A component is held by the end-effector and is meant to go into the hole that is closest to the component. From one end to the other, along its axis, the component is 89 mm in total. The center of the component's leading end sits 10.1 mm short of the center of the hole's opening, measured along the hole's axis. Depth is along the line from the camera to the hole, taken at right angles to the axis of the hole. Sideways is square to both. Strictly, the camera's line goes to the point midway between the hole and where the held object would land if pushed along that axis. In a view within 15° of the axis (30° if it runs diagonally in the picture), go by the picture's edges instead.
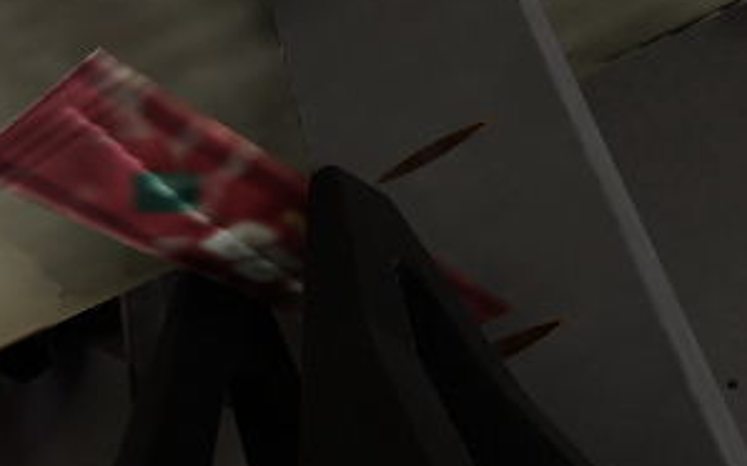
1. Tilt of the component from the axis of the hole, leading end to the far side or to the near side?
near side
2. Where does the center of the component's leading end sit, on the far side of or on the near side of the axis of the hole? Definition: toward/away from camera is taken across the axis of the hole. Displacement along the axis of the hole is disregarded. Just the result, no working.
far side
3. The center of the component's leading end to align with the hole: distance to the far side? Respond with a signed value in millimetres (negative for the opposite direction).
-2.6
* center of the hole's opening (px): (495, 352)
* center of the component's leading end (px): (456, 336)
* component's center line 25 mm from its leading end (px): (370, 291)
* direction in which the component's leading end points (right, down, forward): [0.58, 0.38, 0.72]
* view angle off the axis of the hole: 28 degrees
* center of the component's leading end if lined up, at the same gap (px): (470, 338)
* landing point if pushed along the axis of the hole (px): (482, 350)
